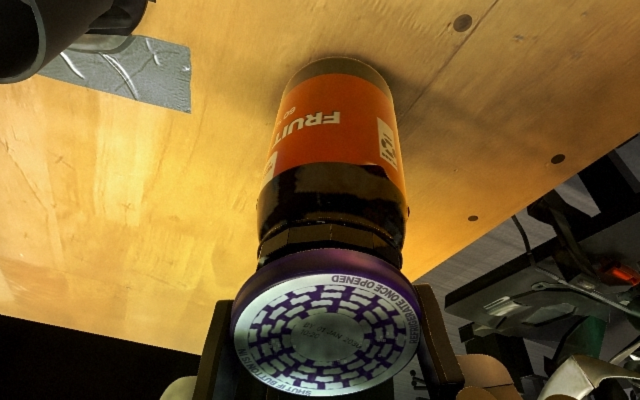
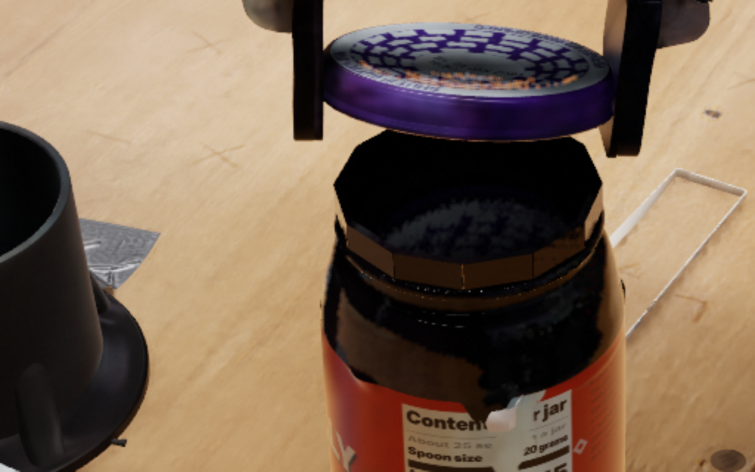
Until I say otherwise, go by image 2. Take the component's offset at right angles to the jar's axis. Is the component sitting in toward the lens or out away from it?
out
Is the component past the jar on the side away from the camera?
Yes
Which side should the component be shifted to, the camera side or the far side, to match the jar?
The camera side, 6.6 mm.
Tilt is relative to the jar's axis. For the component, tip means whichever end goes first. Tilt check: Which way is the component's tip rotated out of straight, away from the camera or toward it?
The tip is rotated 18° toward the camera.
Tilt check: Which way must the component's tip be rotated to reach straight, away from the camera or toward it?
The tip must be rotated 18° away from the camera.
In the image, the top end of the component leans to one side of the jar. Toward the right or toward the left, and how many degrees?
Toward the right, 6°
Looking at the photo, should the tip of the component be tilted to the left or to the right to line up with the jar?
To the right.
